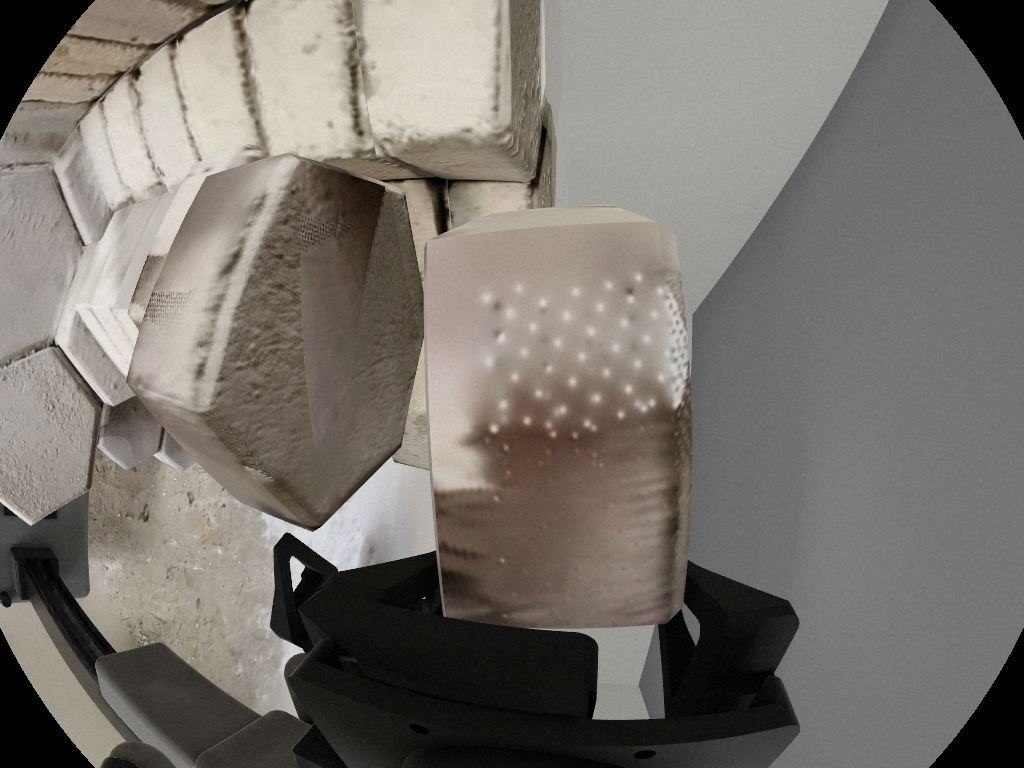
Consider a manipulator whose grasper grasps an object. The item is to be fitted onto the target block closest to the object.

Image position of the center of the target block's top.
[357, 341]
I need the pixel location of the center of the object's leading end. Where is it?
[495, 418]
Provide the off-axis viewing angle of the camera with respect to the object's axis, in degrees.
78
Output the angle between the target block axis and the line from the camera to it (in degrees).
58
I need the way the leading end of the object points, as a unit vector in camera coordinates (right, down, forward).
[-0.99, 0.05, 0.16]
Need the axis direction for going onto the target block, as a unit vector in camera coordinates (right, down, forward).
[-0.98, -0.13, 0.16]
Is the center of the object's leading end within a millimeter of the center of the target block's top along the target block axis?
no
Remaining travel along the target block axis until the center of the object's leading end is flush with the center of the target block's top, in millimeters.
87.3 mm
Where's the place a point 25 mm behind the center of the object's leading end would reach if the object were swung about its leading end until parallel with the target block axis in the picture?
[543, 425]
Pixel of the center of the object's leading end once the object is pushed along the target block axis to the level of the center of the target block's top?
[351, 395]
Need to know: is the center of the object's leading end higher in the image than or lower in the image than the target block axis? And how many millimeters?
31.7 mm lower
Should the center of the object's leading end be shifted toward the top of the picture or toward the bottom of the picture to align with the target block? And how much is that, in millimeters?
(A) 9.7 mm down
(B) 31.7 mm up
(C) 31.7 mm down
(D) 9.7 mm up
B
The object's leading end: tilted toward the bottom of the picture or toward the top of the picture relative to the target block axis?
down
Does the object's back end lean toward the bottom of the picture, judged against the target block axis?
no
